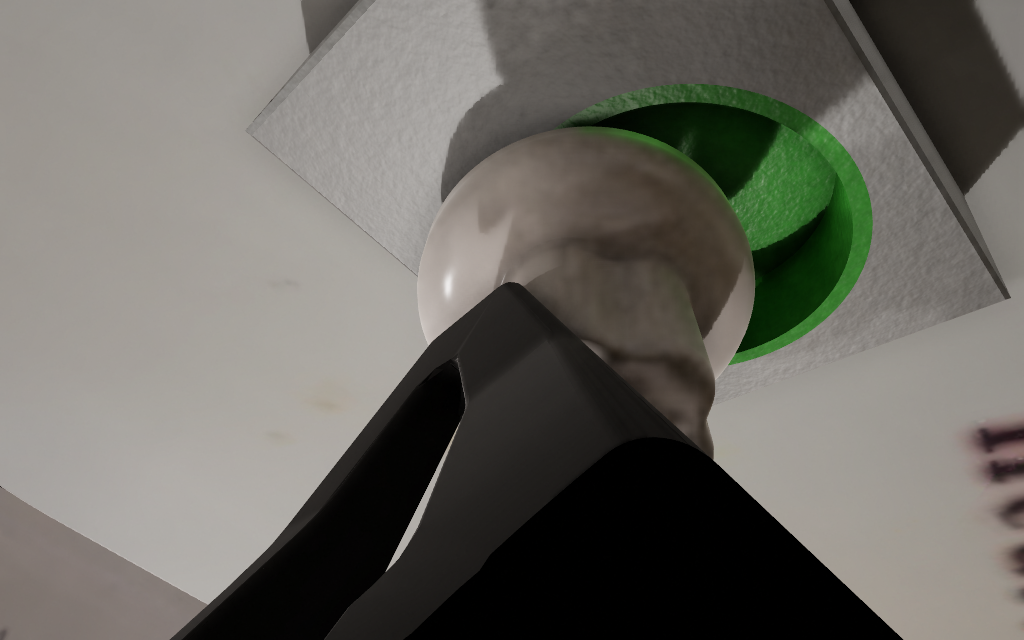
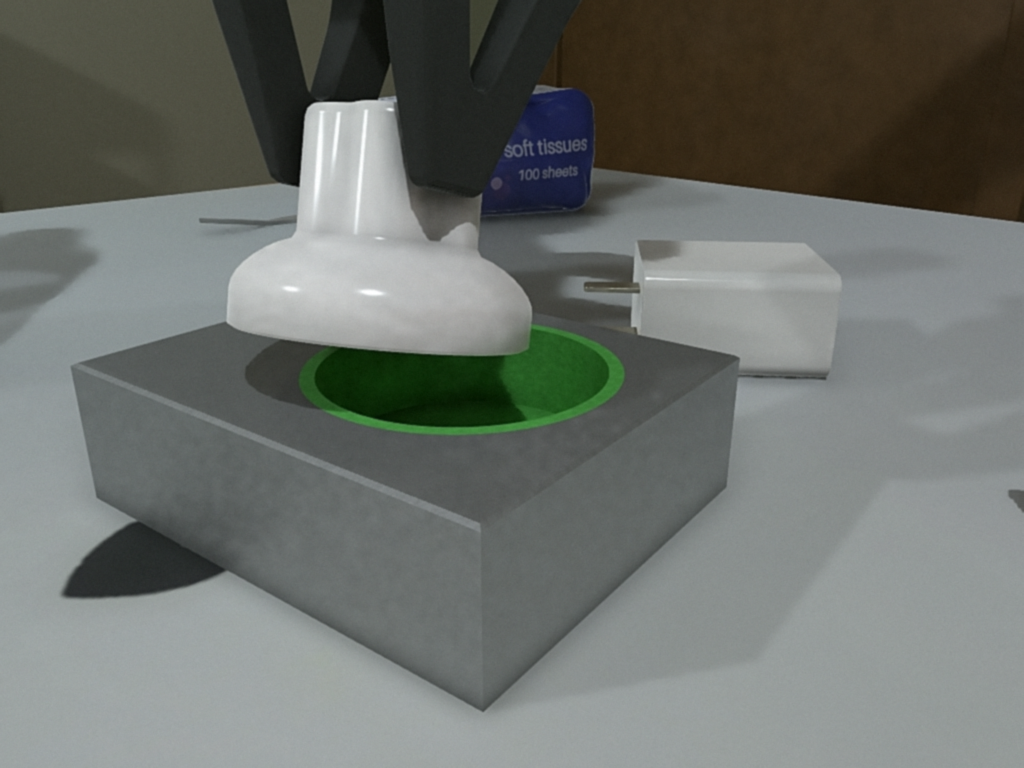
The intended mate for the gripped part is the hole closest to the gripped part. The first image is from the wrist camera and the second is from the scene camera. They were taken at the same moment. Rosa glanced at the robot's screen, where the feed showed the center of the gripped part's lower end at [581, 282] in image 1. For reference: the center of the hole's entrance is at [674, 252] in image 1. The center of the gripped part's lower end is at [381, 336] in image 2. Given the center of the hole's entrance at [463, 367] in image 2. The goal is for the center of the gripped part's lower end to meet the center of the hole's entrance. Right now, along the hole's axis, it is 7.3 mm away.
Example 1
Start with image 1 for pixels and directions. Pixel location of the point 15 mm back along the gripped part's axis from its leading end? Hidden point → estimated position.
[586, 335]
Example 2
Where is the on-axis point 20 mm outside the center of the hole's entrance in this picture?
[672, 342]
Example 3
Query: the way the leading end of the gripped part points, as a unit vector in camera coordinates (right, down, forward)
[0.03, -0.54, 0.84]
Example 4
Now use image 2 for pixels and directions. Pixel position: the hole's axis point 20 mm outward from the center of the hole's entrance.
[460, 256]
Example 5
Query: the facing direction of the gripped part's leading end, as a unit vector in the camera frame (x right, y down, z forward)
[-0.10, 0.99, 0.12]
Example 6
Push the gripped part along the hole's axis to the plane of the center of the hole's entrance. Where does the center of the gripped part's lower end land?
[383, 376]
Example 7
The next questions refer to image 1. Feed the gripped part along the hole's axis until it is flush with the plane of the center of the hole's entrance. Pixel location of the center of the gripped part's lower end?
[586, 253]
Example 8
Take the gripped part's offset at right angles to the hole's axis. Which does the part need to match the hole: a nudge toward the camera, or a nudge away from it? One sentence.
It needs a nudge toward the camera.
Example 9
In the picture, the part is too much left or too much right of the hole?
Too much left
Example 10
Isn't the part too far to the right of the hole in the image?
No
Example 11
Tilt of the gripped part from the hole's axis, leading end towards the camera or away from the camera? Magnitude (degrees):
away, 12.8 degrees
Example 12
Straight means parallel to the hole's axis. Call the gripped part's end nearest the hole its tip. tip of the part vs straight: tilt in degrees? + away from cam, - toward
+12.8°
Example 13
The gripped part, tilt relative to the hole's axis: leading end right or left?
left
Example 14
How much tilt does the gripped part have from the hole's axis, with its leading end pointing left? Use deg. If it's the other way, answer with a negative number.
8.6
